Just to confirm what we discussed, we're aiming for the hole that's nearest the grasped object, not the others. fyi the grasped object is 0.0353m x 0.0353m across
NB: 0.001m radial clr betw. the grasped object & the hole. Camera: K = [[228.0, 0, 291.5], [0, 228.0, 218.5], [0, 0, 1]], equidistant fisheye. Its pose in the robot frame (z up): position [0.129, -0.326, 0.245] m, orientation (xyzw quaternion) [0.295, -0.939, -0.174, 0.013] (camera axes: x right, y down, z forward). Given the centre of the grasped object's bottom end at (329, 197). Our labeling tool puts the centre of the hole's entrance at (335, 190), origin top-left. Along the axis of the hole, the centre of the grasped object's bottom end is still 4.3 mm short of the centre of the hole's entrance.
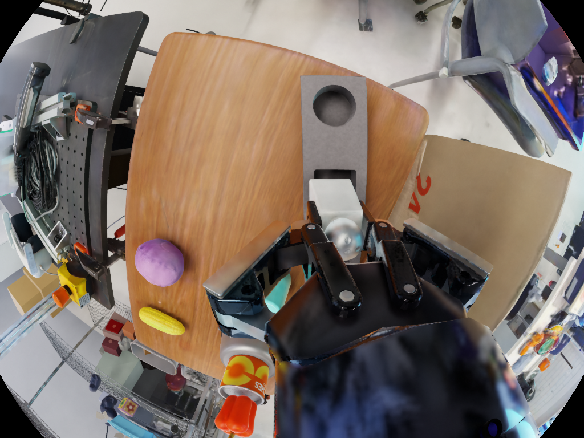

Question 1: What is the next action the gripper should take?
Swing the grasped object's tail end 3.8 degrees left and 8.9 degrees toward the top of the picture, pivoting on its leading end. Shift the grasped object 5 mm right and 6 mm toward the top of the picture. Then slide it straight in.
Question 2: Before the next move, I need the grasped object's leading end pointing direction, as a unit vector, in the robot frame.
[0.14, -0.09, -0.99]
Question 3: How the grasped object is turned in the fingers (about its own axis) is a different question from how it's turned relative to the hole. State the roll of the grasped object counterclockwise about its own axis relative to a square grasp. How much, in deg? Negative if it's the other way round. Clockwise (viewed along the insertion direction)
+1.0
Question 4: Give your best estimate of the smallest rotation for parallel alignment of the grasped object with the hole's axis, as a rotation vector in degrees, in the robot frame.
[5, 8, 0]
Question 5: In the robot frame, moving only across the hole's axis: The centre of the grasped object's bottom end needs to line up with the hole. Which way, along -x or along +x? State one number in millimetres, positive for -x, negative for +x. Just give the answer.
+1
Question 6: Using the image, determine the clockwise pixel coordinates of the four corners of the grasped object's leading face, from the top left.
(309, 178), (350, 178), (347, 214), (309, 215)
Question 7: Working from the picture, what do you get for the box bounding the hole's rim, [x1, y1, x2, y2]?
[314, 169, 356, 210]
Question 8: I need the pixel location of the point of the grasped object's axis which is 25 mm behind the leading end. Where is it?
(333, 210)
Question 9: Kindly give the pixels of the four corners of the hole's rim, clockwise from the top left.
(314, 169), (356, 169), (354, 210), (314, 210)
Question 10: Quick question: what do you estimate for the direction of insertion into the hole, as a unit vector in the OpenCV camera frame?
[0.08, -0.33, 0.94]
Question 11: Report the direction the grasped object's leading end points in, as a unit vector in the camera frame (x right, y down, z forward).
[0.01, -0.48, 0.88]
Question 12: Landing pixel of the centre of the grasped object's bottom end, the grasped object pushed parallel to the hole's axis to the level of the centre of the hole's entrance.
(329, 196)
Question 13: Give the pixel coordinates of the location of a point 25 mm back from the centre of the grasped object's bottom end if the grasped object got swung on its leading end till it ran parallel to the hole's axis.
(331, 205)
